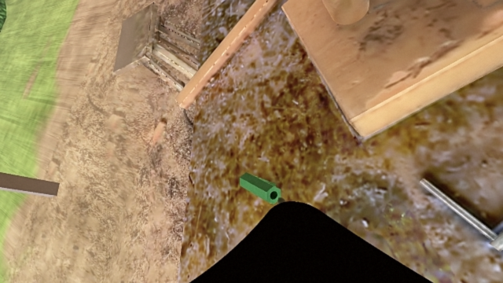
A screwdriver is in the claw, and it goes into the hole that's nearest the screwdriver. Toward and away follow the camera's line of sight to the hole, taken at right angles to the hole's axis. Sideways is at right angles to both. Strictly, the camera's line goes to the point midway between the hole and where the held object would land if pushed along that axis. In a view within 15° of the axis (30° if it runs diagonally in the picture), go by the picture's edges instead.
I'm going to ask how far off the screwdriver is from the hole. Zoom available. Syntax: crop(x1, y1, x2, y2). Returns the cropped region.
crop(230, 140, 330, 240)
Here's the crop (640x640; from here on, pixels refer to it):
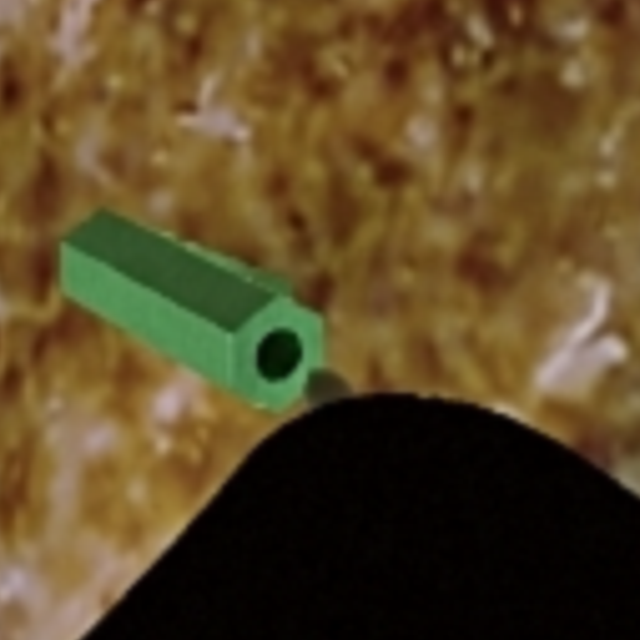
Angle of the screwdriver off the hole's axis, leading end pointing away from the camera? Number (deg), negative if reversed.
19.5
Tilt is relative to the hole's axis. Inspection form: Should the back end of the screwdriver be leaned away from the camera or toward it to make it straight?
The back end should be leaned 19.5° away from the camera.
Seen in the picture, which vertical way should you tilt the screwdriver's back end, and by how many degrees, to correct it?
Up, 8.6°
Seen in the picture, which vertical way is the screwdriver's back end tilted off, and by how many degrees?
Down, 8.6°
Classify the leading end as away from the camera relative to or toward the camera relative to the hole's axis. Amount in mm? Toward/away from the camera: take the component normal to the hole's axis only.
0.0 mm
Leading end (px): [312, 373]
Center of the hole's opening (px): [278, 355]
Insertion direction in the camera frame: [-0.46, -0.13, 0.88]
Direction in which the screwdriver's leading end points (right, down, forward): [-0.11, -0.10, 0.99]
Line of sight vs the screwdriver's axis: 19.9 deg
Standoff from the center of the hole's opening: 7.1 mm
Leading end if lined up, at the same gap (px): [312, 373]
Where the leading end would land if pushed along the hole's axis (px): [278, 355]
